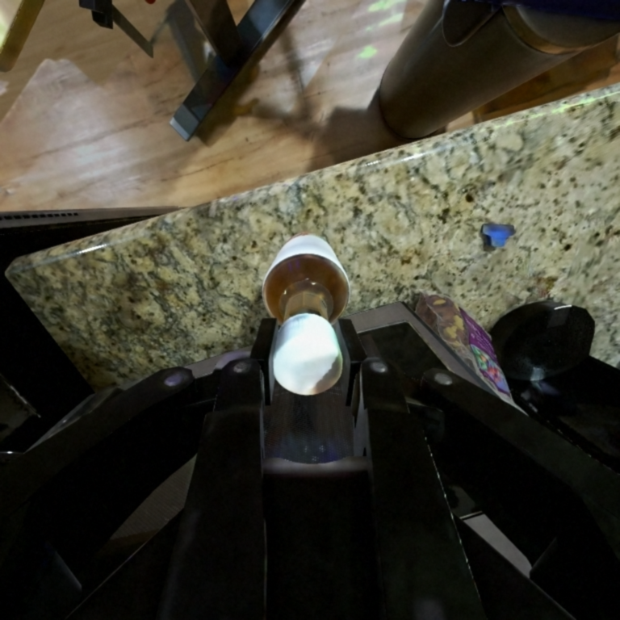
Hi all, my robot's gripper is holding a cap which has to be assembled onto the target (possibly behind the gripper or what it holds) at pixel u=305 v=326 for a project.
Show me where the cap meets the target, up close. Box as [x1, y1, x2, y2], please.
[240, 270, 370, 400]
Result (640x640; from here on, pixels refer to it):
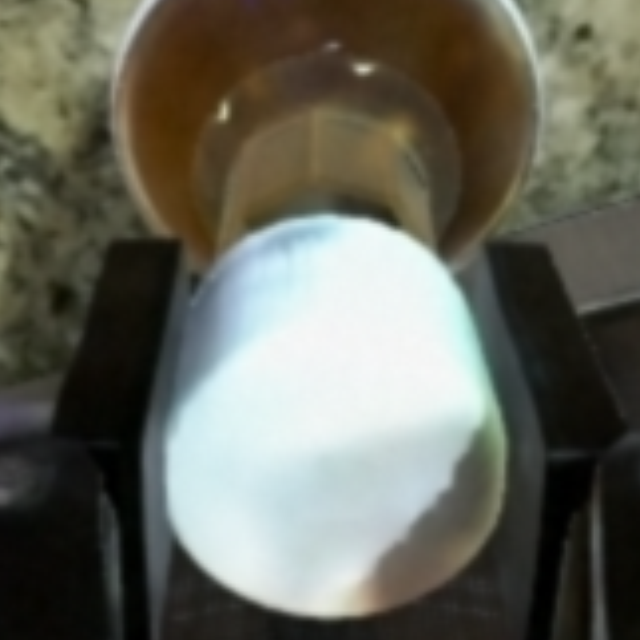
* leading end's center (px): (328, 350)
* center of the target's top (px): (324, 278)
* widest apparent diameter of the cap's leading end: 292 px
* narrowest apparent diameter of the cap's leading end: 258 px
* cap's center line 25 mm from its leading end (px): (333, 499)
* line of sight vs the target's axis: 27 degrees
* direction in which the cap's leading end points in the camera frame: [-0.03, -0.39, 0.92]
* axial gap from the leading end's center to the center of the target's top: 9.8 mm
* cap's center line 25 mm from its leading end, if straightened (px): (329, 502)
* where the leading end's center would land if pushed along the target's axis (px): (327, 305)
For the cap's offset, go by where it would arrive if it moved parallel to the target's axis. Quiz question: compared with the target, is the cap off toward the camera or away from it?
Away from it
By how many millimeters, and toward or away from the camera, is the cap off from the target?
3.3 mm away from the camera.
